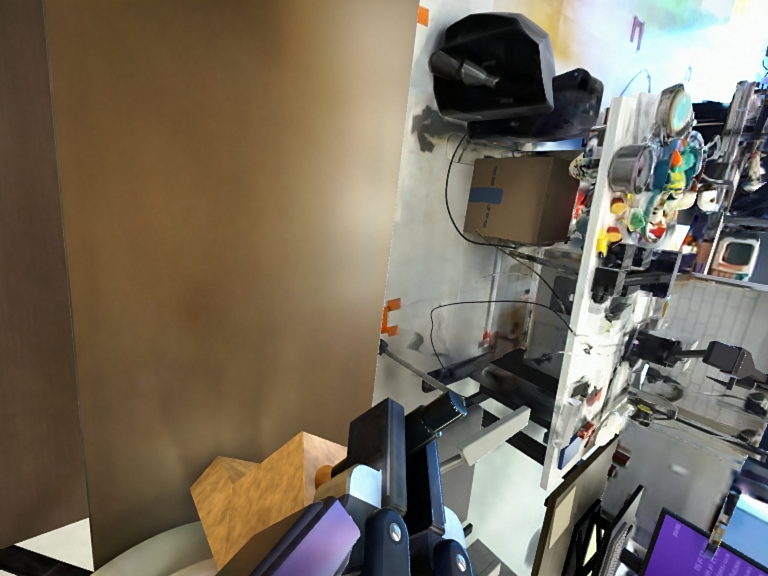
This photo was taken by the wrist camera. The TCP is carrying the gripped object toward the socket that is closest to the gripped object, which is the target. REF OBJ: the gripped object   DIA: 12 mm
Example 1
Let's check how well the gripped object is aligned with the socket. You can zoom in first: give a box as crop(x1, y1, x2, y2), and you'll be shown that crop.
crop(280, 390, 460, 570)
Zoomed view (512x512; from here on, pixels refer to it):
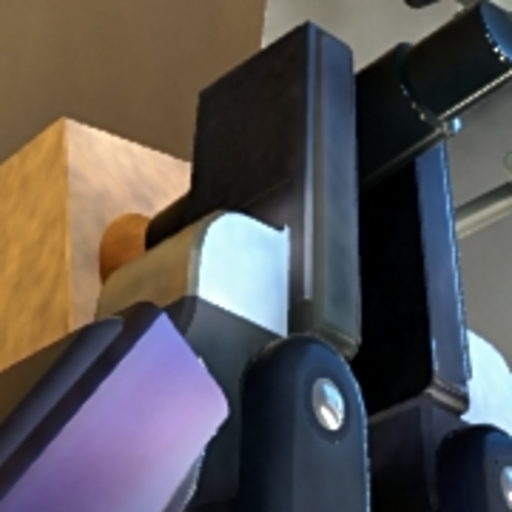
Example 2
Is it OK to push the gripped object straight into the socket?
Yes. It's lined up and straight, so push it straight in.
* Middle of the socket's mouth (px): (148, 278)
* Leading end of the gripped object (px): (177, 256)
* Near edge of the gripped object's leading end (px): (150, 274)
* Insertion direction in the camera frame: [-0.72, 0.63, 0.29]
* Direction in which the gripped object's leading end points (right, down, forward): [-0.72, 0.62, 0.31]
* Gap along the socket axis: 7.3 mm
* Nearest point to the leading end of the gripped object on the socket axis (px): (185, 252)
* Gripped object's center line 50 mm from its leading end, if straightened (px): (465, 57)
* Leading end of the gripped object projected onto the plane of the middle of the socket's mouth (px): (139, 282)
